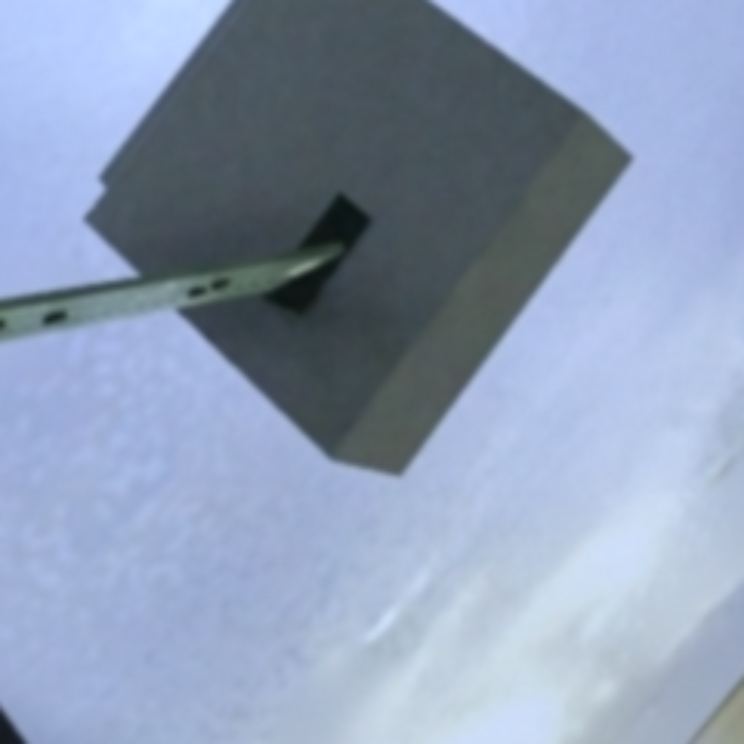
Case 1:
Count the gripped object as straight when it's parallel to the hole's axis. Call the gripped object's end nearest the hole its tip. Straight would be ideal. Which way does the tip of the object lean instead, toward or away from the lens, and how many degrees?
Toward the lens, 2°

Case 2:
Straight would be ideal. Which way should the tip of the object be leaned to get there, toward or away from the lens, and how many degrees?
Away from the lens, 2°

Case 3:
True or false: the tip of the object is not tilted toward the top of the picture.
False

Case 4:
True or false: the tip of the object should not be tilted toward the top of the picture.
True

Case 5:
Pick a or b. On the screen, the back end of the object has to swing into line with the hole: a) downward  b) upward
b

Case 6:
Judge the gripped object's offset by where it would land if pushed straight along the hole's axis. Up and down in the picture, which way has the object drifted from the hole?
Down

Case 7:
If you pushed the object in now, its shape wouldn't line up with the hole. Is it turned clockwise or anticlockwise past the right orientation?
It's turned clockwise past it.

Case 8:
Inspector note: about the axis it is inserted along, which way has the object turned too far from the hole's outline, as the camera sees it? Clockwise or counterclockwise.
clockwise

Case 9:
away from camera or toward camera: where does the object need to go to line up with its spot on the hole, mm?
away from camera, 0.8 mm

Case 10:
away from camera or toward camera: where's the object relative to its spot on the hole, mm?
toward camera, 0.8 mm

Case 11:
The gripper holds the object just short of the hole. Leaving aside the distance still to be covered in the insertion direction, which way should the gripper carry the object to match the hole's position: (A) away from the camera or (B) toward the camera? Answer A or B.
A
